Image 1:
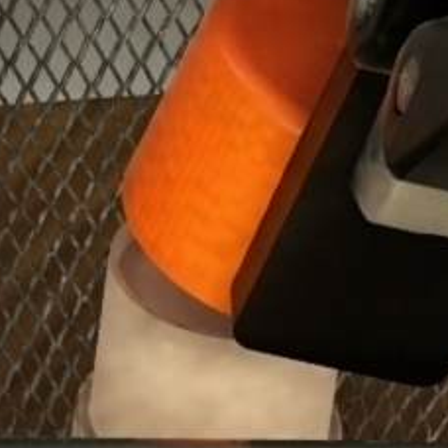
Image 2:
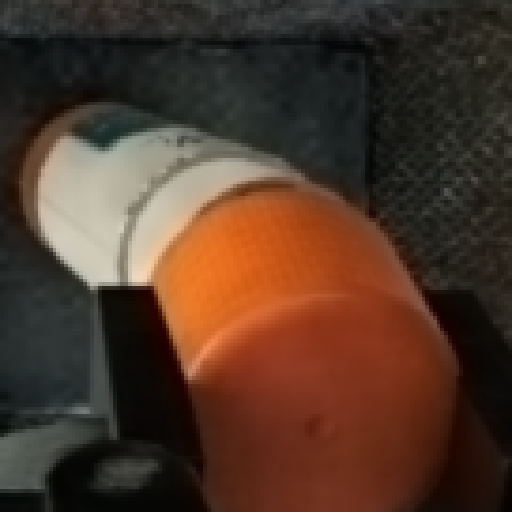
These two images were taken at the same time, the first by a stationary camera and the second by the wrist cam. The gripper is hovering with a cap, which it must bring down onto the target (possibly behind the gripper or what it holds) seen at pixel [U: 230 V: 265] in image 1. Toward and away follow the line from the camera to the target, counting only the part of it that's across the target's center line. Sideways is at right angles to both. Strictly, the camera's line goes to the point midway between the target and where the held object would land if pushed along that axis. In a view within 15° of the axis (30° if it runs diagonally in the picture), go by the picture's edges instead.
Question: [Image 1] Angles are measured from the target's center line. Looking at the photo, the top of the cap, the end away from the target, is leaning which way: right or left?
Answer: right

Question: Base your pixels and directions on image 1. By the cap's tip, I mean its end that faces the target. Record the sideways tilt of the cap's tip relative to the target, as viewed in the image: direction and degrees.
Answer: Left, 15°

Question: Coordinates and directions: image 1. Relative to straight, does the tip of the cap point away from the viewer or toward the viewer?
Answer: away

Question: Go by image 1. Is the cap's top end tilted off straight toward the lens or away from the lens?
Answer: Toward the lens, 4 degrees.

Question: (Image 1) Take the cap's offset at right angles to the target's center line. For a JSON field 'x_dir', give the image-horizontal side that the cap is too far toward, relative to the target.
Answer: right

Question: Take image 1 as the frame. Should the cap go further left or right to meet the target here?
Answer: left

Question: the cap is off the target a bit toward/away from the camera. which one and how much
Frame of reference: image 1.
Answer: toward, 1.3 mm
